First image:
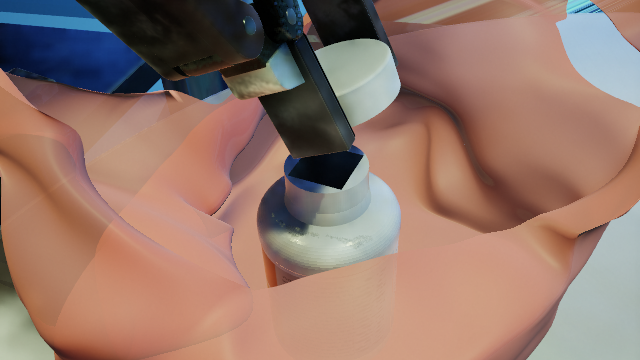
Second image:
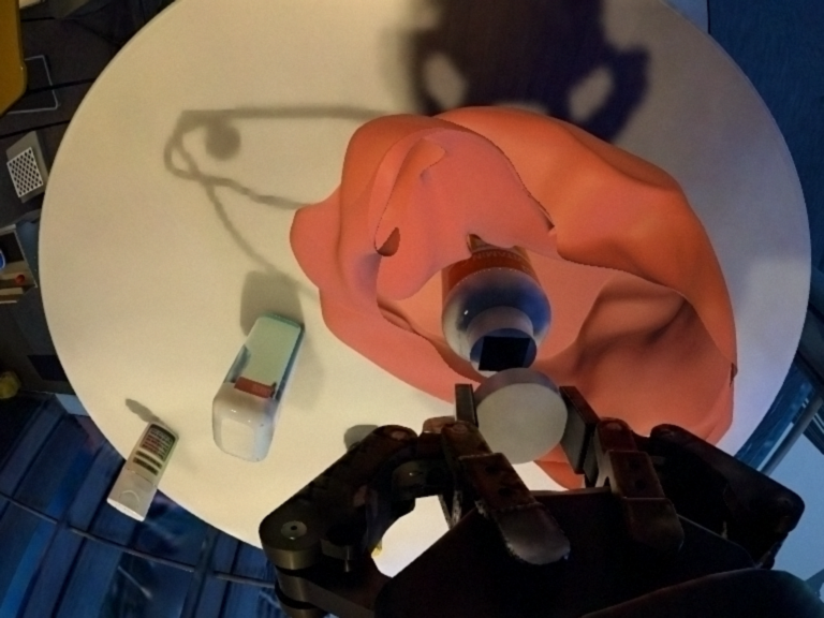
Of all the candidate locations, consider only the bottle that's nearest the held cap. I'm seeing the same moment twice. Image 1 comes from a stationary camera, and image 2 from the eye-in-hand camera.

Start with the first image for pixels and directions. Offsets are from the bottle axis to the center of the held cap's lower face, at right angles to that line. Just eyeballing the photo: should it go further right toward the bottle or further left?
It should go further left.
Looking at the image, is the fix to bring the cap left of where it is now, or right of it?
The fix is to bring it left.
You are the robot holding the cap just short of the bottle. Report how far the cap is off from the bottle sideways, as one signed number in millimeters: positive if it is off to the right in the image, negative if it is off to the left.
+6.5 mm
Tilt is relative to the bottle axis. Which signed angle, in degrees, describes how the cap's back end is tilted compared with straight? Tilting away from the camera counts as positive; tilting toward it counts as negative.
+4.9°
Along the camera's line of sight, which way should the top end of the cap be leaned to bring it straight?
Toward the camera
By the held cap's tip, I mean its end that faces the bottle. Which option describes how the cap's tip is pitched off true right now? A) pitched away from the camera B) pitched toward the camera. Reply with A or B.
B
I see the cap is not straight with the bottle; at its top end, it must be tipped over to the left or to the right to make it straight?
It must be tipped to the right.
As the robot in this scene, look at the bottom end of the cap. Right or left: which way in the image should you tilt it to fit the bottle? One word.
left
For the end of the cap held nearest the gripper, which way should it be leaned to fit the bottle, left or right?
right
